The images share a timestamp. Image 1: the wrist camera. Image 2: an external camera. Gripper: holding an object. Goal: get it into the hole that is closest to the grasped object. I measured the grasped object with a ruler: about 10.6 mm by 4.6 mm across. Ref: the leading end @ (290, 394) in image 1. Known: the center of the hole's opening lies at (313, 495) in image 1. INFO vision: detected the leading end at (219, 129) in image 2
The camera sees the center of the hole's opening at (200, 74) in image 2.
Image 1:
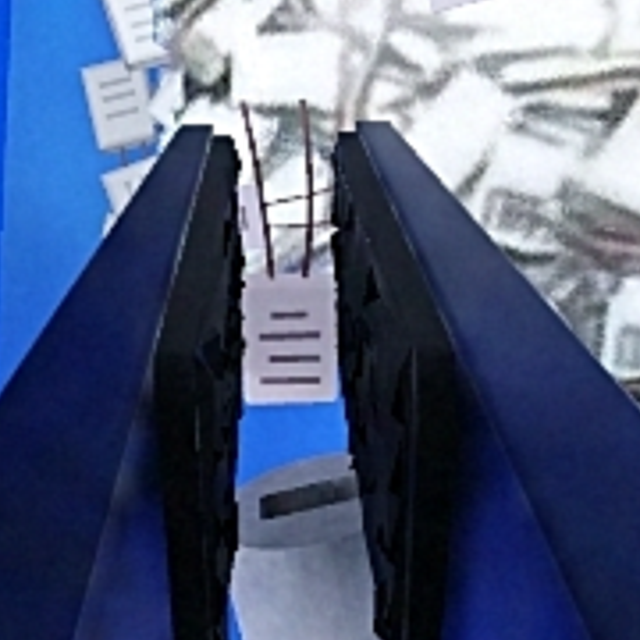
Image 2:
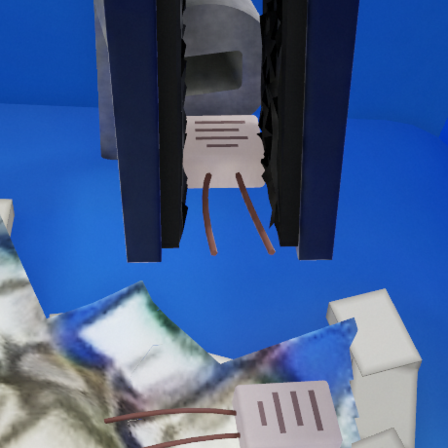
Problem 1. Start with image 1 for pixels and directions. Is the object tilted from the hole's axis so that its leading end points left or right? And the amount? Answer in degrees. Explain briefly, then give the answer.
Leading end at (290, 394)
30 mm back along its center line: (286, 141)
If it were straight, that would be at (229, 141)
The difference has a component of 53.0 px right
At about 9.29 px/mm, that's 53.0 / 9.29 = 5.7 mm
Its tail end leans asin(5.7 / 30) = 11° that way, so its leading end points left
Answer: left, 11 deg

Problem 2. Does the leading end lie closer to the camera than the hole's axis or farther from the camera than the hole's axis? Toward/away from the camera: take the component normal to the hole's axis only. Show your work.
Image 1: leading end at (290, 394), hole at (313, 495)
Image 2: leading end at (219, 129), hole at (200, 74)
Let g be the gap along the axis, d the offset away from image 1's camera, and s the offset to the right in image 1
s ≈ 0.2 mm
In image 1 it looks 11.5 mm out along the axis: 0.92 g + 0.4 d = 11.5
In image 2 it looks 8.0 mm out along the axis: 0.56 g + 0.79 d - 0.24 s = 8.0
Solving: g = 11.7 mm, d = 1.9 mm
Answer: farther

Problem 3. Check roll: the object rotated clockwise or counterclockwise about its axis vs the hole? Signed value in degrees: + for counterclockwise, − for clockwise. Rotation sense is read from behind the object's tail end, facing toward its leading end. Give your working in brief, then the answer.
Across its leading end, its midline runs from (244, 395) to (336, 393)
Matched to the hole, that would run from (244, 396) to (335, 392)
So it's rolled about 2° clockwise
Answer: -2

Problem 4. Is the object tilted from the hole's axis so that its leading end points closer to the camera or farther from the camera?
farther

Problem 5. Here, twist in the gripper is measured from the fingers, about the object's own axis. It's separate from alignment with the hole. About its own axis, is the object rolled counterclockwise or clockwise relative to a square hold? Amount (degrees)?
0 deg

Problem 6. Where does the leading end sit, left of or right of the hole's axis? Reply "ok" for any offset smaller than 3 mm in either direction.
ok
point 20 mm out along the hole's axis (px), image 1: (273, 331)
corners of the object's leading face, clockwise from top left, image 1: (245, 385), (334, 383), (337, 403), (244, 406)
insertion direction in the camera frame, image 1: [0.23, 0.97, 0.13]
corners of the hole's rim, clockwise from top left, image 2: (157, 60), (242, 49), (241, 88), (158, 99)
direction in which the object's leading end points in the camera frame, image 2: [-0.02, -0.35, 0.93]
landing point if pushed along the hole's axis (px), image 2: (199, 84)
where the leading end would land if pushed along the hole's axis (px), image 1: (313, 489)
